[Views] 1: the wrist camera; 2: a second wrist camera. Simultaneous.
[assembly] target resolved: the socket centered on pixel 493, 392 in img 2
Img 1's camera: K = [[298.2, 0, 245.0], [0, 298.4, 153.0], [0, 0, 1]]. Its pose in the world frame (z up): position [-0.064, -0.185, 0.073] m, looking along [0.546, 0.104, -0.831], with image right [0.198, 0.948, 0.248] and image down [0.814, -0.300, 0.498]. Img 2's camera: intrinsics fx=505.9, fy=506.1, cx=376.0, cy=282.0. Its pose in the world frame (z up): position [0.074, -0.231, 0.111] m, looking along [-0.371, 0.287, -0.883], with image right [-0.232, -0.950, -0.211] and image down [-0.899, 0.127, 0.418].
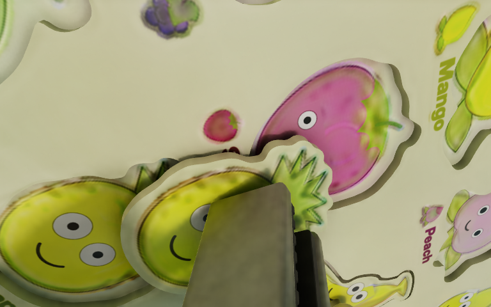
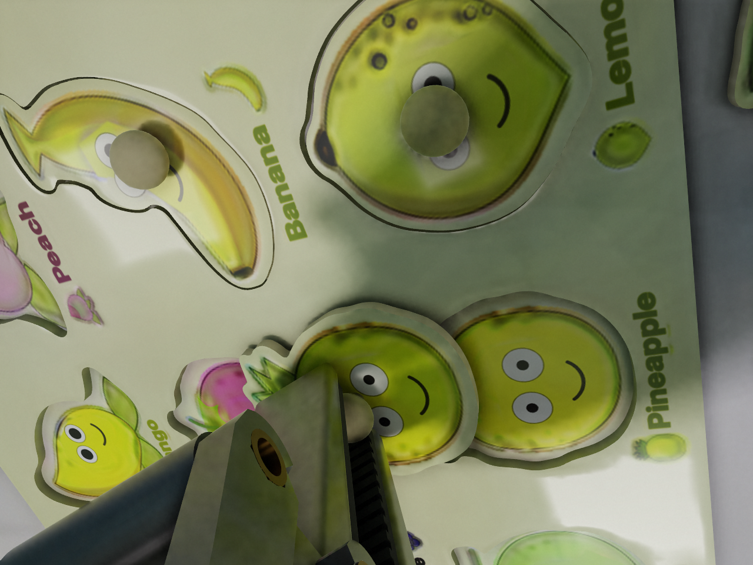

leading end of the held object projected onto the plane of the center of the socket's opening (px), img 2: (357, 390)
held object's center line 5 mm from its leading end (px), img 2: (350, 407)

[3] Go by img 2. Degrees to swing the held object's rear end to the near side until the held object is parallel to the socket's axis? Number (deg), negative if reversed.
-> 1
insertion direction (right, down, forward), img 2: [0.21, -0.42, 0.88]
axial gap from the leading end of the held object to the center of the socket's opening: 1.9 mm
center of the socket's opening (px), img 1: (115, 243)
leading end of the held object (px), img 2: (356, 395)

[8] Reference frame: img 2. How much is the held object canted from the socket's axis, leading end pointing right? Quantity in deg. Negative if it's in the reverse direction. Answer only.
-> 2

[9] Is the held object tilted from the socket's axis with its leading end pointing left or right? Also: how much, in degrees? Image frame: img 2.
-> 2° right
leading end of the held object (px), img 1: (234, 217)

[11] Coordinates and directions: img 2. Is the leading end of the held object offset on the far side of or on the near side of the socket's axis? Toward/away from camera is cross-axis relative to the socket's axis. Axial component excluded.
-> far side

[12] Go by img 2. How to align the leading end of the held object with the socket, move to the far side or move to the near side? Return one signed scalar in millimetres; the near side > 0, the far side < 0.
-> 9.6
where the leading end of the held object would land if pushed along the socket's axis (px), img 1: (233, 212)
